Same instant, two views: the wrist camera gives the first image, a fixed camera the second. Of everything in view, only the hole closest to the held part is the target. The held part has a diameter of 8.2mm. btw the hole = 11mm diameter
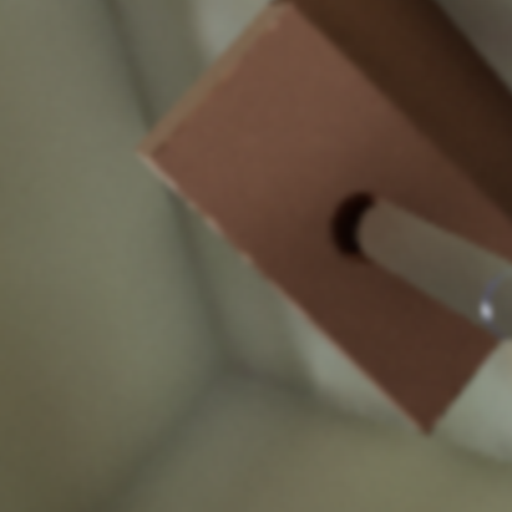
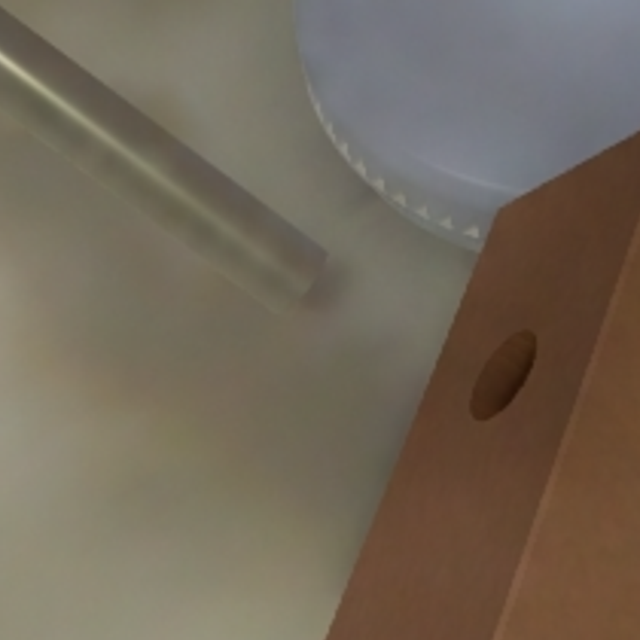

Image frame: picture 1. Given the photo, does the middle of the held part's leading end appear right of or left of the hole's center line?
Left
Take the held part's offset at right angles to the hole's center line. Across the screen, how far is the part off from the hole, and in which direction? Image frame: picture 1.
3 mm to the left
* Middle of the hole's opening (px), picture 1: x=364, y=227
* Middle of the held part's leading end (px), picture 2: x=302, y=282
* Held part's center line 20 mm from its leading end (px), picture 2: x=145, y=165
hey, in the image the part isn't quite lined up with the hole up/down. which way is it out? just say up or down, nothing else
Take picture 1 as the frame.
up
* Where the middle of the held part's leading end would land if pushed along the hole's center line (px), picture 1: x=347, y=216
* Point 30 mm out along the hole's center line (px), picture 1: x=412, y=249
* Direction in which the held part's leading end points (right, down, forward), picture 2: [0.80, 0.59, 0.10]
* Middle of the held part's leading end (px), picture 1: x=383, y=232
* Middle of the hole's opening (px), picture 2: x=502, y=375
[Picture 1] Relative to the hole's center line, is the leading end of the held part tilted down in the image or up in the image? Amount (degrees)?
4° up
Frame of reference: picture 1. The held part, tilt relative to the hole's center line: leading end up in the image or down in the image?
Up
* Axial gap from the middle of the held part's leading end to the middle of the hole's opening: 24 mm
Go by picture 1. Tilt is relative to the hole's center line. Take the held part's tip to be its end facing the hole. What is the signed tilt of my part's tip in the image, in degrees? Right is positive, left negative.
-4°
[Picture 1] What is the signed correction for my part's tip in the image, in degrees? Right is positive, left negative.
4°
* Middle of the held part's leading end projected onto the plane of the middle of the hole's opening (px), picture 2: x=496, y=401
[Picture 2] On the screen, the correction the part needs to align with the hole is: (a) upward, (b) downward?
(a) upward
